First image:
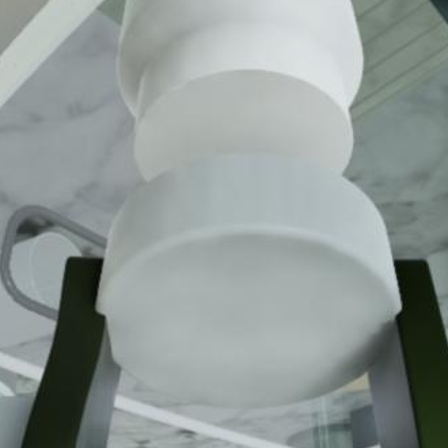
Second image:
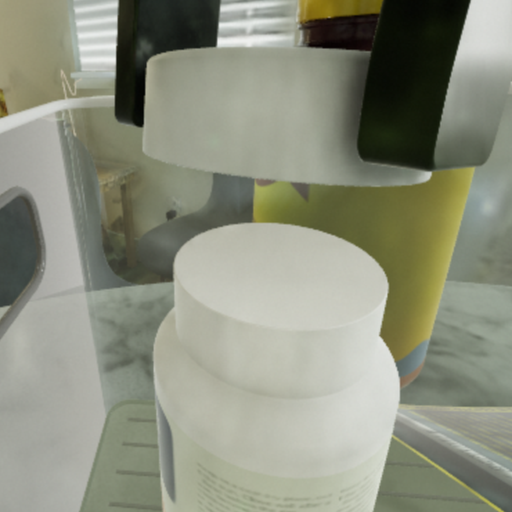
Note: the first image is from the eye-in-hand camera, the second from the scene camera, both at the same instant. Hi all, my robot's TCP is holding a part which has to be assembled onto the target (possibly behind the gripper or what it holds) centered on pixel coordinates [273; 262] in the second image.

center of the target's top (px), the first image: [243, 153]
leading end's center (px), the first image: [247, 261]
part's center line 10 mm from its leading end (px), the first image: [248, 308]
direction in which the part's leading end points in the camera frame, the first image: [0.01, -0.64, 0.77]
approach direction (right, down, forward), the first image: [-0.02, -0.76, 0.65]
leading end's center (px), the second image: [273, 159]
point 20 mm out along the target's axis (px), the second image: [280, 168]
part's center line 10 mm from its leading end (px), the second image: [281, 101]
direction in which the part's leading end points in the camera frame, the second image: [-0.06, 0.96, 0.26]
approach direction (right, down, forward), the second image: [0.04, 0.93, 0.37]
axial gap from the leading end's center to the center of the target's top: 22 mm
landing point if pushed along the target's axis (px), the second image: [267, 267]
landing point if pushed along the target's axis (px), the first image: [243, 161]
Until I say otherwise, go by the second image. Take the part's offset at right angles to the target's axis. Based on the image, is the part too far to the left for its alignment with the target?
Yes
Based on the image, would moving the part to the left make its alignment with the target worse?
Yes
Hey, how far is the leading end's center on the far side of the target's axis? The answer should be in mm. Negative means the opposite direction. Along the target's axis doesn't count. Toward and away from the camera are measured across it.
-2
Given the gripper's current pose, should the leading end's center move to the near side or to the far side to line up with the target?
far side
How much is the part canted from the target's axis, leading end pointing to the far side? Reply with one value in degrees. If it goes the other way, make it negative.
-8.2
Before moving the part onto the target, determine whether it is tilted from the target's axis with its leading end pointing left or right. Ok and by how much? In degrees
4.0° left
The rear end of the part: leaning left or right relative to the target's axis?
right
